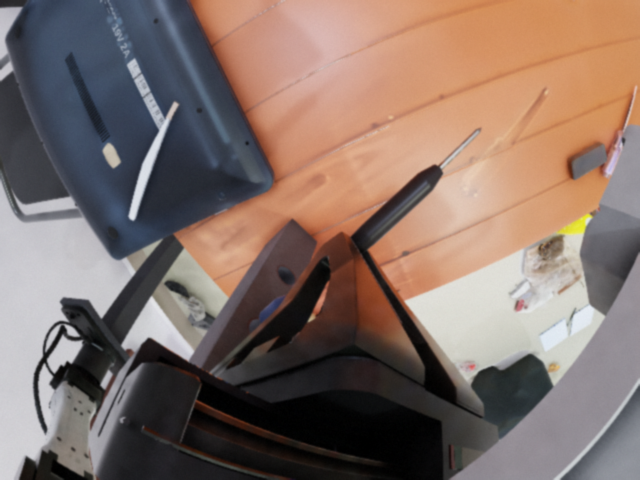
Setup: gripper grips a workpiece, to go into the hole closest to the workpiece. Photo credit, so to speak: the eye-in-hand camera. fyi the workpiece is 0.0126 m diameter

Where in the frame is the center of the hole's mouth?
(261, 332)

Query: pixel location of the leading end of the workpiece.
(267, 323)

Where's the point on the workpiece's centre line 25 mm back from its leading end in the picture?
(301, 294)

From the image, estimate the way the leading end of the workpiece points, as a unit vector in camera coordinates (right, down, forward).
[-0.69, 0.66, 0.29]

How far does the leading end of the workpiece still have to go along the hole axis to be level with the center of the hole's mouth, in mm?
7.3 mm

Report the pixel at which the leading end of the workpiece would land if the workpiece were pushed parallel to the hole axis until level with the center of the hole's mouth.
(259, 329)

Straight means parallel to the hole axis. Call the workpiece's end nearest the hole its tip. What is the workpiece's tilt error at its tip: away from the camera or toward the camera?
The tip is off by 7° toward the camera.

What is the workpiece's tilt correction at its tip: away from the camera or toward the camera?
The tip needs 7° away from the camera.

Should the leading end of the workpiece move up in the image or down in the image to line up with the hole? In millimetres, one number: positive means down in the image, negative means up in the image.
1.8

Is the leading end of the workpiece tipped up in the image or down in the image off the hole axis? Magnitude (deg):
3° down

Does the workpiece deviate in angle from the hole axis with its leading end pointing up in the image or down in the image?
Down
